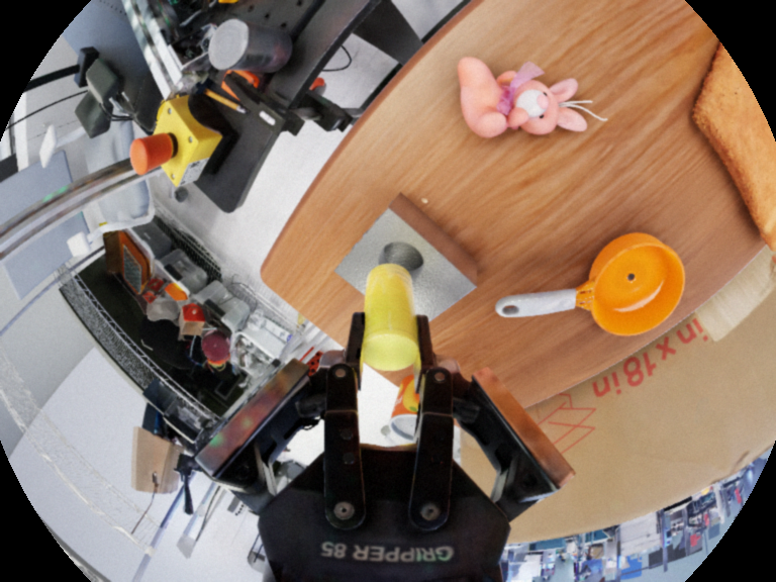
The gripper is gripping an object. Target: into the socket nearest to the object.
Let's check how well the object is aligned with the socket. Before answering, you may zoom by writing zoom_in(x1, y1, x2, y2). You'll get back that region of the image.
zoom_in(270, 220, 440, 390)
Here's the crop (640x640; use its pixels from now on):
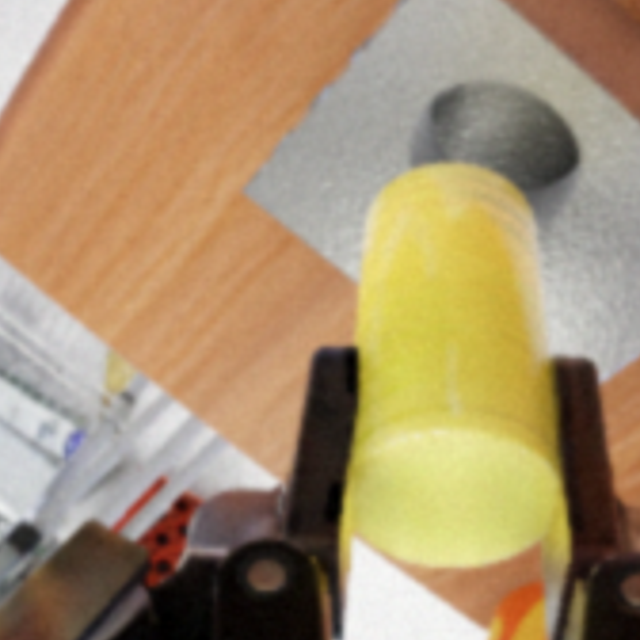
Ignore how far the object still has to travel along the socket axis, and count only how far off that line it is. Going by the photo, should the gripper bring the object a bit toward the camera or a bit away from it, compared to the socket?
A bit toward the camera, 6.5 mm.
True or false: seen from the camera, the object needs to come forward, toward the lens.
True
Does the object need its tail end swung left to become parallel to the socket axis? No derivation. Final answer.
Yes
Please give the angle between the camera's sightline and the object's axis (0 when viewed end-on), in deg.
37
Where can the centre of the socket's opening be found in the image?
(493, 160)
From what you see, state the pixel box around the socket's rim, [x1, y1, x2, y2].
[409, 80, 580, 233]
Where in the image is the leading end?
(450, 231)
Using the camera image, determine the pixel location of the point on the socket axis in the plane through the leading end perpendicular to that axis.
(472, 208)
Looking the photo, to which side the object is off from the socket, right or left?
Left
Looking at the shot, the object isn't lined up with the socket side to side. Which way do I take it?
Right
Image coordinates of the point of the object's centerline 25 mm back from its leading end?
(451, 329)
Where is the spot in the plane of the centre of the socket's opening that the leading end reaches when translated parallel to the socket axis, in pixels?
(472, 183)
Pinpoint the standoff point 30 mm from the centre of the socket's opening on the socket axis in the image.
(454, 251)
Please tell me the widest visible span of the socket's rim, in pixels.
175
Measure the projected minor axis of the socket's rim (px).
148
